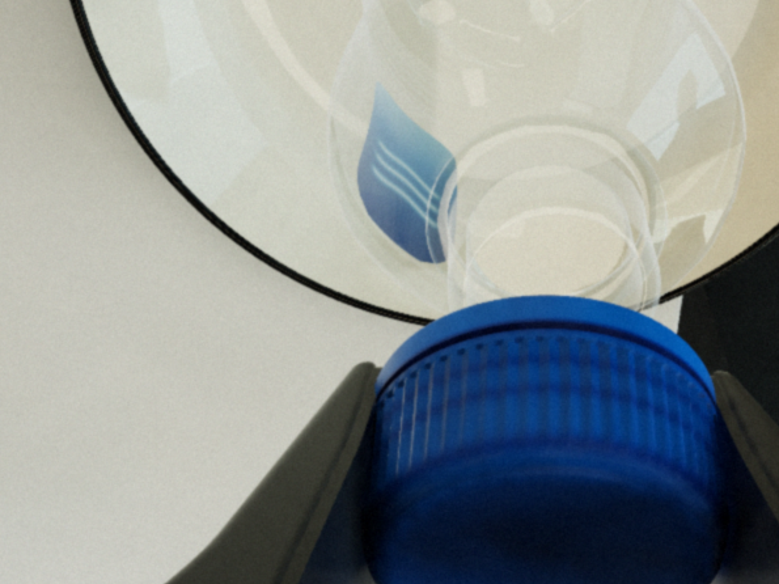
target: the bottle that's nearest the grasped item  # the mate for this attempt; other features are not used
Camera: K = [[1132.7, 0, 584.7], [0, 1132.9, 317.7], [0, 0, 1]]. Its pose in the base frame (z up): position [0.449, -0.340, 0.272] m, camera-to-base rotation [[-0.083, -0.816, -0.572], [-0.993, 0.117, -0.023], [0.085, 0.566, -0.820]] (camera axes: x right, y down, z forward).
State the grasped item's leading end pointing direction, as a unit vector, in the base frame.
[0.21, -0.07, -0.98]
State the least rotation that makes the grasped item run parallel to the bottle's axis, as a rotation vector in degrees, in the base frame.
[4, 12, 0]
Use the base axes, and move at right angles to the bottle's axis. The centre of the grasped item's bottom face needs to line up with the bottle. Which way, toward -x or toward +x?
-x
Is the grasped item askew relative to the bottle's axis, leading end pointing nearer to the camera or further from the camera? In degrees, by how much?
12 deg nearer
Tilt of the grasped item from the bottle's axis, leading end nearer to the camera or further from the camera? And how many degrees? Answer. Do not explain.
12 deg nearer
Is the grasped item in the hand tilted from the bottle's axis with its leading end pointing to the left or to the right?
Right
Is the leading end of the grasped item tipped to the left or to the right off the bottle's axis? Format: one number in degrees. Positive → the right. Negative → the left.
4
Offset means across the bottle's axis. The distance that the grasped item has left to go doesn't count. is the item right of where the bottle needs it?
no
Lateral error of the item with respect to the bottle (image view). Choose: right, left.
Left
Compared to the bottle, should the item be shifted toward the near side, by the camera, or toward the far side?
Toward the far side, 9.9 mm.
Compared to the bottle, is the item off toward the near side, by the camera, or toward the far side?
Toward the near side, 9.9 mm.
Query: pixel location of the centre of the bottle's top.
(555, 293)
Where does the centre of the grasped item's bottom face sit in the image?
(544, 412)
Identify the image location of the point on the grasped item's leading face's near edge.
(528, 293)
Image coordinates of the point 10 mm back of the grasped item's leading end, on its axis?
(545, 501)
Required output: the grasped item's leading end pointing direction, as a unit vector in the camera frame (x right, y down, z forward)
[-0.03, -0.73, 0.68]
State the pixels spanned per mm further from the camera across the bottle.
6.7
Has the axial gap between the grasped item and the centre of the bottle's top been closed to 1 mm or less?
No
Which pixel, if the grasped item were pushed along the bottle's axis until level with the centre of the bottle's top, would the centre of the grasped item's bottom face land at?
(528, 226)
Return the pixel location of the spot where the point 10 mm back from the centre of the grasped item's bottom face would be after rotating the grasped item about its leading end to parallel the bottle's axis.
(551, 485)
